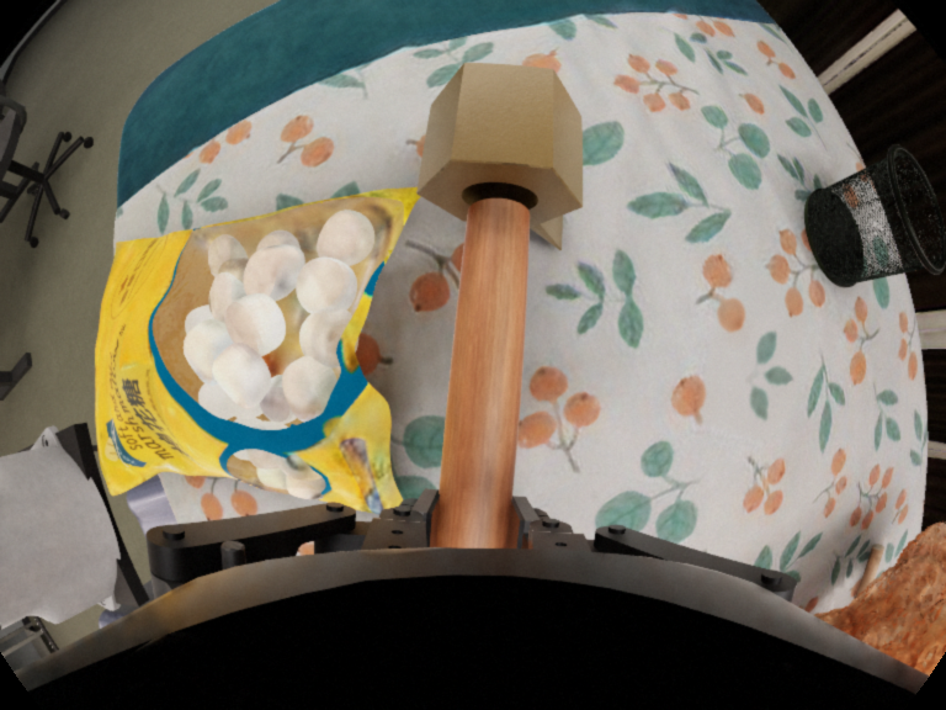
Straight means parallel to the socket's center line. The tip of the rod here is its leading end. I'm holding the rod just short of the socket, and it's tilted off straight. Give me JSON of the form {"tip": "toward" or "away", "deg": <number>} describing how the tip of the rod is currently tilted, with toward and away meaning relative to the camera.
{"tip": "away", "deg": 7}
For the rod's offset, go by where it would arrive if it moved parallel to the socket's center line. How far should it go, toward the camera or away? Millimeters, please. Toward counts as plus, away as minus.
+5.4 mm
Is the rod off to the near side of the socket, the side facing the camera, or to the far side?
far
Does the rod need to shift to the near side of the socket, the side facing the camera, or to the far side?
near
